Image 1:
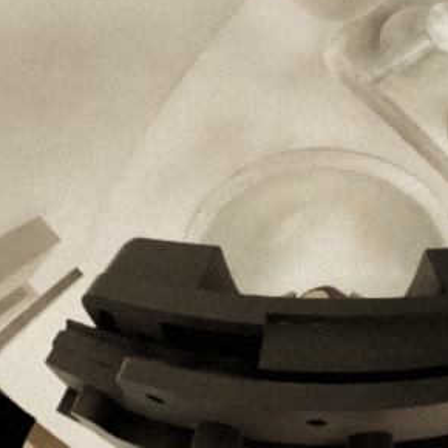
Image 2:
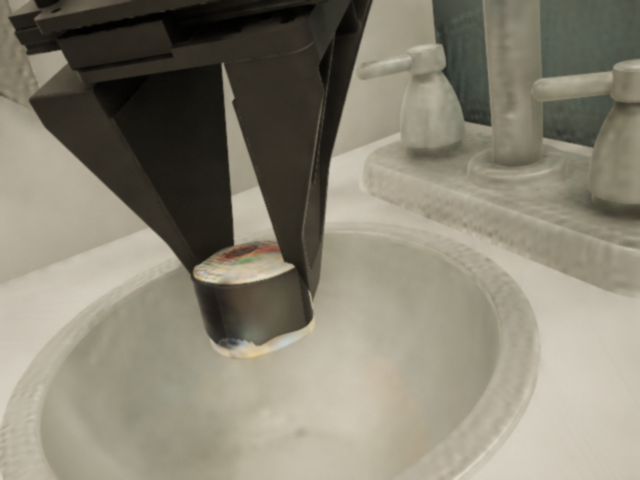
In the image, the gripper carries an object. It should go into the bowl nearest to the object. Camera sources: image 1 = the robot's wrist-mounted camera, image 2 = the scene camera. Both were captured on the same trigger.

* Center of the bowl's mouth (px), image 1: [322, 296]
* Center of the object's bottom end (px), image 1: [325, 311]
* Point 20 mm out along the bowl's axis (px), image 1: [322, 319]
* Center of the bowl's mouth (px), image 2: [267, 333]
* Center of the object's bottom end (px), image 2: [261, 334]
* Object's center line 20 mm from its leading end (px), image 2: [249, 272]
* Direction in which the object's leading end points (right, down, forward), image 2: [0.14, 0.94, 0.30]
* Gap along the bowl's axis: 0.48 cm
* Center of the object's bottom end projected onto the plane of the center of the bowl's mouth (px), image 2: [265, 347]
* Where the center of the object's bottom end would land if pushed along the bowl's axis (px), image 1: [325, 305]
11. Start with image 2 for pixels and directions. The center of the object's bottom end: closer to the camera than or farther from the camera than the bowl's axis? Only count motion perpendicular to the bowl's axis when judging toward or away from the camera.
Closer
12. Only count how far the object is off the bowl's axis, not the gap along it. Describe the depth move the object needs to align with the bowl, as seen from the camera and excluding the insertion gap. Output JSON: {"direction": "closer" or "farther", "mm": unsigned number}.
{"direction": "farther", "mm": 6.8}
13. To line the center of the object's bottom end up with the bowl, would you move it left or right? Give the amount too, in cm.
Right, 0.17 cm
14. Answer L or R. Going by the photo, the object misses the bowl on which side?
L
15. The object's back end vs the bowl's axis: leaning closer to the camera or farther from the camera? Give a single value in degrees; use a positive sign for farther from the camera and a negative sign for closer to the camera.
8
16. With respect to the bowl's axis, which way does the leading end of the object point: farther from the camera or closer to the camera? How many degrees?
Closer, 8 degrees
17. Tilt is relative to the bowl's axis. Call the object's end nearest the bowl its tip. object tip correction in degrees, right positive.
3
